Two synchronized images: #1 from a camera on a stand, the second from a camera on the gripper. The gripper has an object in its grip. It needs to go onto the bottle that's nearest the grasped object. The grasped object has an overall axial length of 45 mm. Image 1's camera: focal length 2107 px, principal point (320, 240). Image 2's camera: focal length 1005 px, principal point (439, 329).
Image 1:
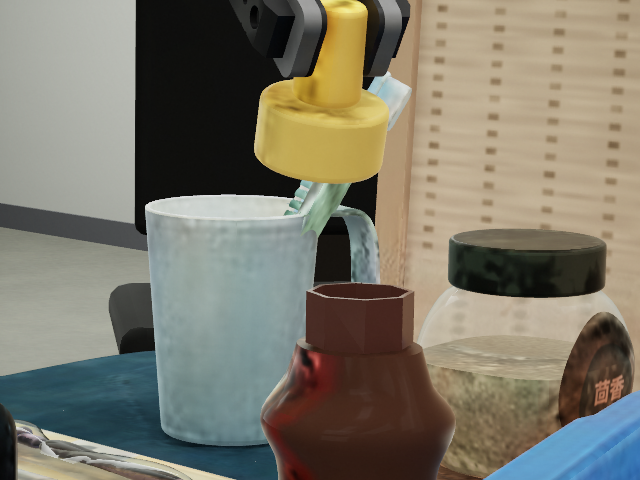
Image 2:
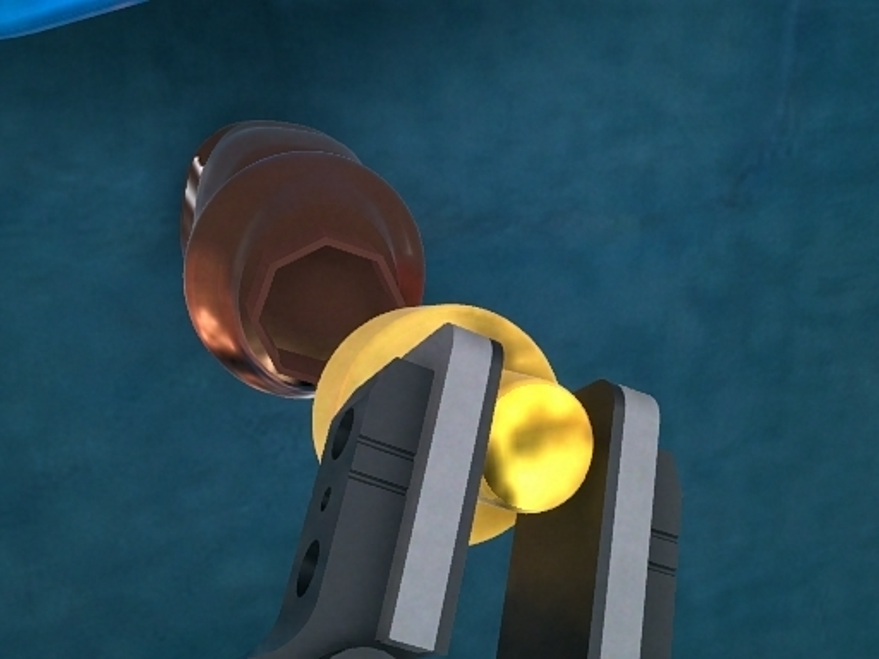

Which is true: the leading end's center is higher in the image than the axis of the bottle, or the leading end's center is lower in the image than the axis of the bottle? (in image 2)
lower
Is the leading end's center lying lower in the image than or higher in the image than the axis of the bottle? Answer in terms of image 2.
lower
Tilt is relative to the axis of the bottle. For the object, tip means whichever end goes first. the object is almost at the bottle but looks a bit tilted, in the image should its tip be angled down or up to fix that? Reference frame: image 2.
its tip should be angled up.
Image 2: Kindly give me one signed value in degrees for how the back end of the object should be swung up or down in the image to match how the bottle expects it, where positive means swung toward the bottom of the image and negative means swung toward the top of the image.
+14°
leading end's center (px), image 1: (317, 161)
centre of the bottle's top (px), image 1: (360, 290)
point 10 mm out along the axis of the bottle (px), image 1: (361, 255)
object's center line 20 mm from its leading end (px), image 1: (326, 92)
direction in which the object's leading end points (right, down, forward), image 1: [-0.12, 0.92, 0.38]
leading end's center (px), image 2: (417, 417)
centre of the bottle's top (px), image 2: (329, 315)
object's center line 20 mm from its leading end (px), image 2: (461, 428)
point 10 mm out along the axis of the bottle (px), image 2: (337, 328)
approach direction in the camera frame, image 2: [-0.24, -0.25, 0.94]
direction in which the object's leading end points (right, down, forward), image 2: [-0.33, 0.00, 0.94]
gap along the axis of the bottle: 35.9 mm
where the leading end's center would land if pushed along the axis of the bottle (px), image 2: (377, 356)
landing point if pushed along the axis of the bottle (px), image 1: (315, 290)
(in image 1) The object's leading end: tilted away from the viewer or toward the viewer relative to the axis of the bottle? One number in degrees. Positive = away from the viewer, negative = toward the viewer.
14
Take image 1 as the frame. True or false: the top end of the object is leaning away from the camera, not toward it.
False
